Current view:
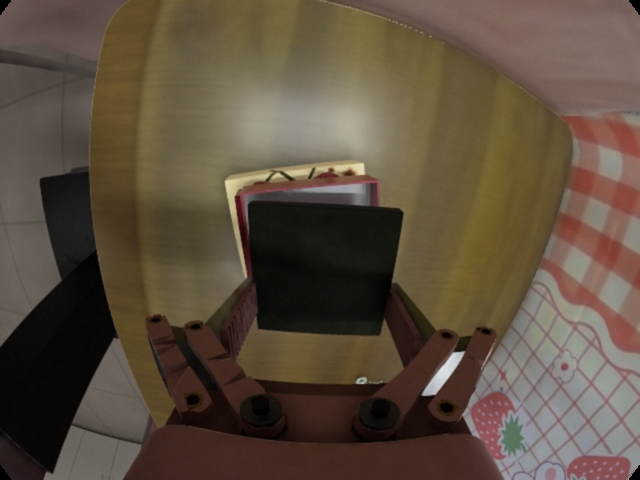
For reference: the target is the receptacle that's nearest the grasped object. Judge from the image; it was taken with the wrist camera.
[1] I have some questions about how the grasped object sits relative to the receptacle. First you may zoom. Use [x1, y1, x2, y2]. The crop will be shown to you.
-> [170, 120, 450, 400]
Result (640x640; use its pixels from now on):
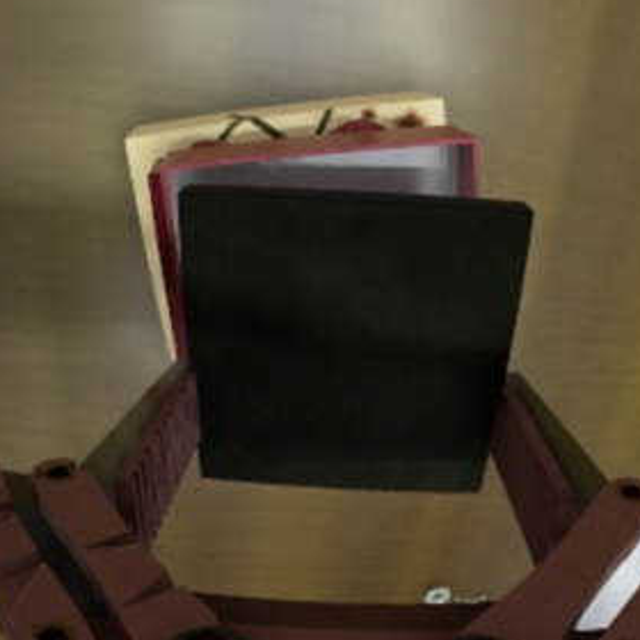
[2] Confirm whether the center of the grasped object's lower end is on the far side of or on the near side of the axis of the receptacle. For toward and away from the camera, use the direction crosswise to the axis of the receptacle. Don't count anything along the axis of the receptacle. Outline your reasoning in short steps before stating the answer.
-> Leading end at [348, 348], receptacle at [334, 304]
Gap along the axis ≈ 18.5 mm
Pushed straight in, it lands at [335, 315]
Its miss has a component of 11.4 px to the far side
Scale that way ≈ 3.27 px/mm
Offset = 11.4 / 3.27 = 3.5 mm
Answer: far side
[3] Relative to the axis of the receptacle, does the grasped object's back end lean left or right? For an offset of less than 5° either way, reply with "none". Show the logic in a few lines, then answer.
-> Leading end at [348, 348]
10 mm back along its center line: [346, 370]
If it were straight, that would be at [356, 369]
The difference has a component of 8.9 px left
At about 4.31 px/mm, that's 8.9 / 4.31 = 2.1 mm
Its back end leans asin(2.1 / 10) = 12° that way, so its leading end points right
Answer: left
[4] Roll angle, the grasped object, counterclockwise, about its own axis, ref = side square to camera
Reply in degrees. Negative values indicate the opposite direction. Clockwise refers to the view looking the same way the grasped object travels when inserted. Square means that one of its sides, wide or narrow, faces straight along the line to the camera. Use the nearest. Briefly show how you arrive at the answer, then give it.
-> Across its leading end, its midline runs from [194, 338] to [501, 355]
Square to the camera, that would run from [194, 338] to [501, 356]
So it's rolled about 0°
Answer: 0
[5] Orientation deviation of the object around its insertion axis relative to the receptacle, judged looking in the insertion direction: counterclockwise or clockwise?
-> clockwise
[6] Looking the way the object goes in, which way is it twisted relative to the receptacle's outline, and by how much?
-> Clockwise, 6°
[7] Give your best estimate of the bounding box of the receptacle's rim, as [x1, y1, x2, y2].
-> [164, 141, 474, 443]
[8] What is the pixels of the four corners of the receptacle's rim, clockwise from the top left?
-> [164, 171], [474, 141], [466, 405], [212, 443]
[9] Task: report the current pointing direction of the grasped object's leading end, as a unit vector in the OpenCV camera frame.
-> [0.04, -0.39, 0.92]
